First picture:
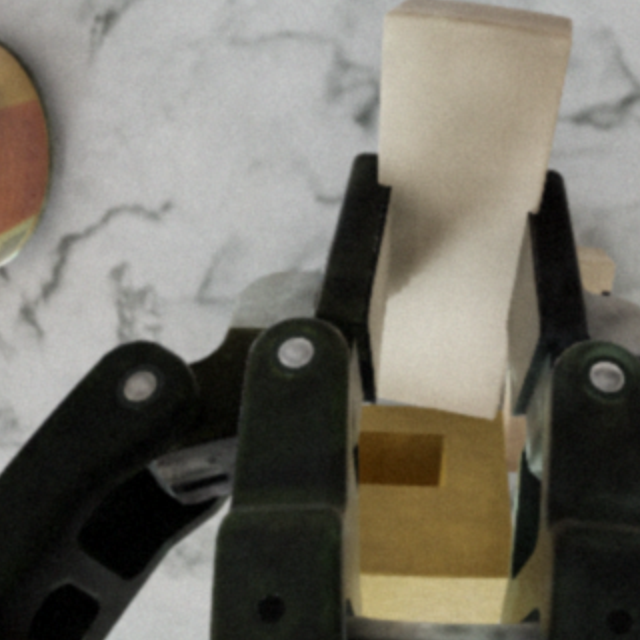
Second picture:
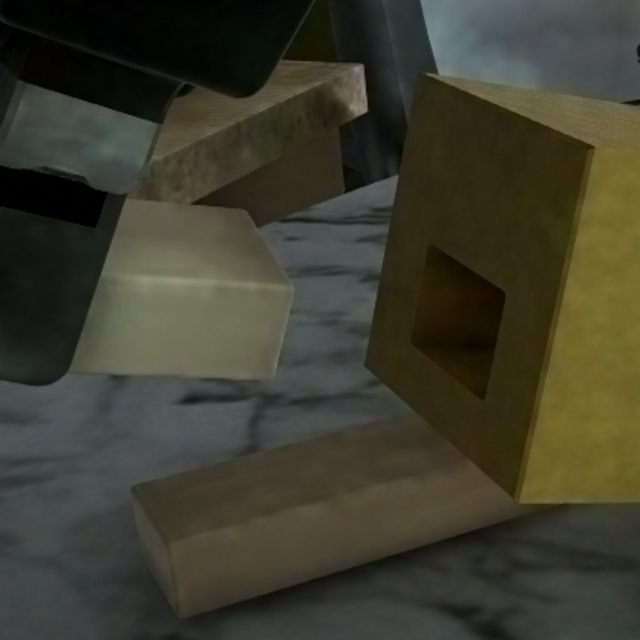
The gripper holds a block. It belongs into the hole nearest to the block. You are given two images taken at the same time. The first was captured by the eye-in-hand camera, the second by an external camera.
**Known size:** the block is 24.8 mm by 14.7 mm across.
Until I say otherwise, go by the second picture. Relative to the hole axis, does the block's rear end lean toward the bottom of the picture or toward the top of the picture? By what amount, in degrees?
0°

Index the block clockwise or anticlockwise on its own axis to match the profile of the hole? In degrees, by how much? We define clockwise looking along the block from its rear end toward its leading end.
11° anticlockwise

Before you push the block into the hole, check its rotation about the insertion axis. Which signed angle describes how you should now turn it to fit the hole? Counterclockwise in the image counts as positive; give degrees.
+11°

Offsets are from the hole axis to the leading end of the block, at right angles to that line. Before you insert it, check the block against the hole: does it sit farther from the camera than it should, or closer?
Farther

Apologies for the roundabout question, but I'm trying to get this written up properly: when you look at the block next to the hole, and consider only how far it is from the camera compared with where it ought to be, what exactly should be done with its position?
Move it closer to the camera

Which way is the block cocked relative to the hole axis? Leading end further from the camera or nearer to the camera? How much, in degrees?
1° nearer

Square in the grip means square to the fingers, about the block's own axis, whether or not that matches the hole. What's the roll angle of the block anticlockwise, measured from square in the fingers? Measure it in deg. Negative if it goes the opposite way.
-10

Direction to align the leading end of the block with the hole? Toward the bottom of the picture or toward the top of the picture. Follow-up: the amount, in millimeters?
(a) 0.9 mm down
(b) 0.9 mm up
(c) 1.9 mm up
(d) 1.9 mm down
d

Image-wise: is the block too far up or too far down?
Too far up
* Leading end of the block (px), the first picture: (441, 384)
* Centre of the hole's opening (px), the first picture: (391, 457)
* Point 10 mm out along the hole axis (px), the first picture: (391, 432)
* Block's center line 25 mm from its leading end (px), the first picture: (451, 290)
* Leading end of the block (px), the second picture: (260, 292)
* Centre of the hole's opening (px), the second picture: (455, 319)
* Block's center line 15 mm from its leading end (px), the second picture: (154, 285)
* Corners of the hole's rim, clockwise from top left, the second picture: (429, 242), (506, 292), (484, 402), (410, 342)
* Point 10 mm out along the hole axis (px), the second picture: (391, 315)
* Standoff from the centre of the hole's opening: 25.5 mm
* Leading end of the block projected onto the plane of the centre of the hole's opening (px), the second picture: (425, 303)
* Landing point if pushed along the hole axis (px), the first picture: (434, 456)

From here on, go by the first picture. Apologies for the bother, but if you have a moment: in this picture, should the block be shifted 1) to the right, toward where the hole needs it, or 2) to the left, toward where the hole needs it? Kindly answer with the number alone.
2

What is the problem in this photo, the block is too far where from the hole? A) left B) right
B

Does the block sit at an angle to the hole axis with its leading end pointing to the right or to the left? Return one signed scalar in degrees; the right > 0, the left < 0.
0
